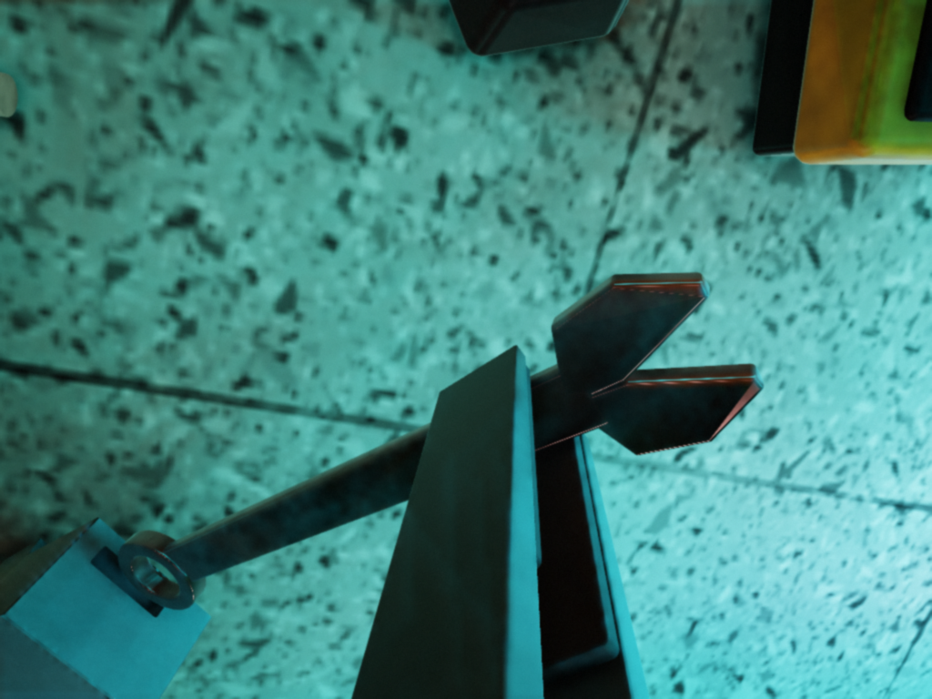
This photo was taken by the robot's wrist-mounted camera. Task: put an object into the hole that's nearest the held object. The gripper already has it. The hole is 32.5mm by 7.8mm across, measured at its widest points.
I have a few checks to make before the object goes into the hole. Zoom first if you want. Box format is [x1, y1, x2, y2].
[20, 299, 420, 699]
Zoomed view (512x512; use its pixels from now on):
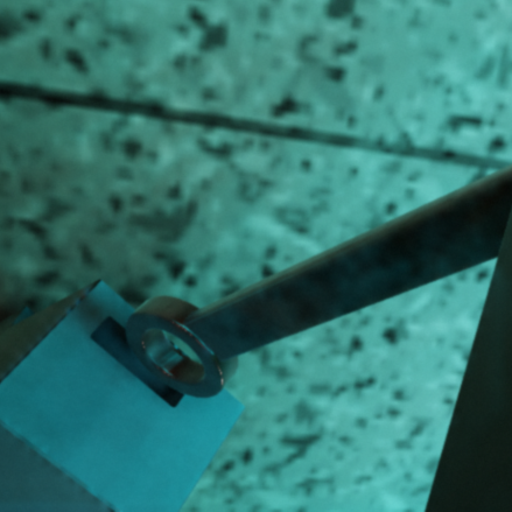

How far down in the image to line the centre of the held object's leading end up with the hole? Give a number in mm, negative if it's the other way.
-0.5

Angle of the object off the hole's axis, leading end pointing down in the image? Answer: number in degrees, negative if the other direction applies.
0

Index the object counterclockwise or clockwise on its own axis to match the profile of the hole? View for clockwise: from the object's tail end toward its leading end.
Counterclockwise

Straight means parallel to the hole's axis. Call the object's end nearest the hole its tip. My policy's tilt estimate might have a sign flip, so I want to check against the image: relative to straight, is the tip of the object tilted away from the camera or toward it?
The tip is tilted away from the camera.

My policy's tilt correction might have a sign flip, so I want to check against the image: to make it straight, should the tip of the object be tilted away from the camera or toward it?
The tip should be tilted toward the camera.
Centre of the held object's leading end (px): (154, 358)
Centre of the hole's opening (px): (141, 362)
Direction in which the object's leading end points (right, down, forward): [-0.76, 0.40, 0.51]
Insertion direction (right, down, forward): [-0.81, 0.41, 0.43]
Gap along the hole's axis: 6.6 mm
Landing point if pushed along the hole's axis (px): (141, 364)
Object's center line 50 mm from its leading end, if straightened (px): (264, 312)
